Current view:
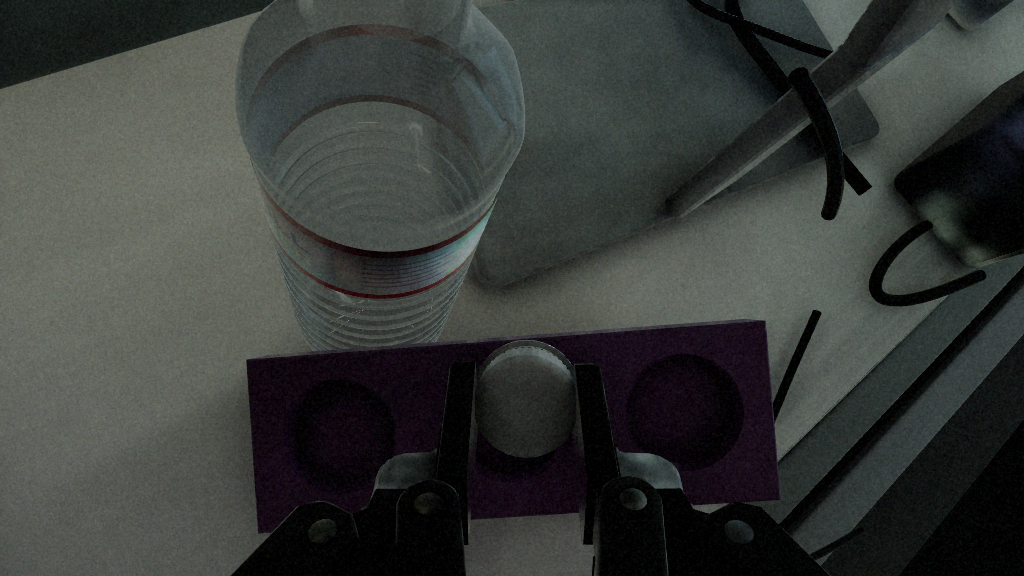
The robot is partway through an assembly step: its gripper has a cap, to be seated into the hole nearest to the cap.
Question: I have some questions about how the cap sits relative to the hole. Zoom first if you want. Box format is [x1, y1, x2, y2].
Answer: [350, 226, 700, 576]
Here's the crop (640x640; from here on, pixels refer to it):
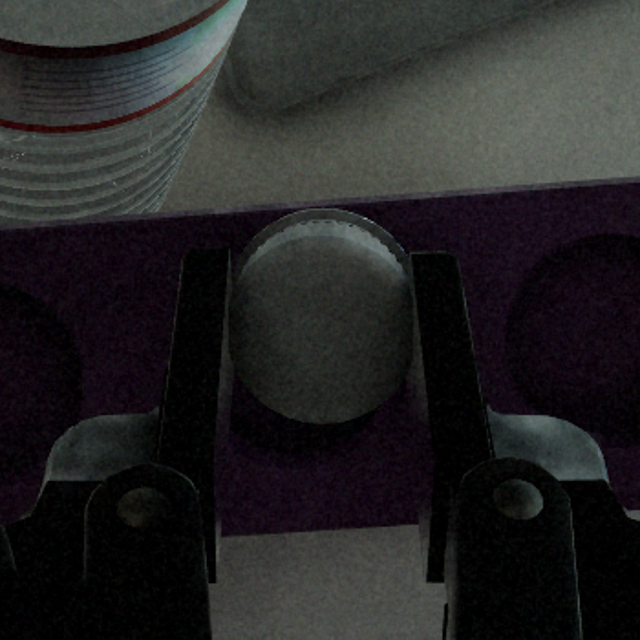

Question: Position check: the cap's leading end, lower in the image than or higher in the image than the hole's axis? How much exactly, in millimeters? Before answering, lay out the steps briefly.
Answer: Leading end at (323, 301), hole at (292, 363)
Gap along the axis ≈ 15.1 mm
Pushed straight in, it lands at (325, 288)
Its miss has a component of 75.2 px up in the image
Scale that way ≈ 6.44 px/mm
Offset = 75.2 / 6.44 = 11.7 mm
=> Higher, 11.7 mm

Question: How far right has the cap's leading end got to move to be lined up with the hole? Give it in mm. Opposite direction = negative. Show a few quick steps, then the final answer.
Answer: Leading end at (323, 301), hole at (292, 363)
Gap along the axis ≈ 15.1 mm
Pushed straight in, it lands at (325, 288)
Its miss has a component of 33.1 px right
Scale that way ≈ 6.42 px/mm
Offset = 33.1 / 6.42 = 5.2 mm
=> -5.2

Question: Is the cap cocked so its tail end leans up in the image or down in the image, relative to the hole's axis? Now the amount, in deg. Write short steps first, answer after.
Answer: Leading end at (323, 301)
10 mm back along its center line: (322, 319)
If it were straight, that would be at (322, 311)
The difference has a component of 8.4 px down in the image
At about 7.41 px/mm, that's 8.4 / 7.41 = 1.1 mm
Its tail end leans asin(1.1 / 10) = 6° that way, so its leading end points up in the image
=> Down, 6°
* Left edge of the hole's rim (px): (186, 362)
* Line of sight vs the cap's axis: 14°
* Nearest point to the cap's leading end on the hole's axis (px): (288, 382)
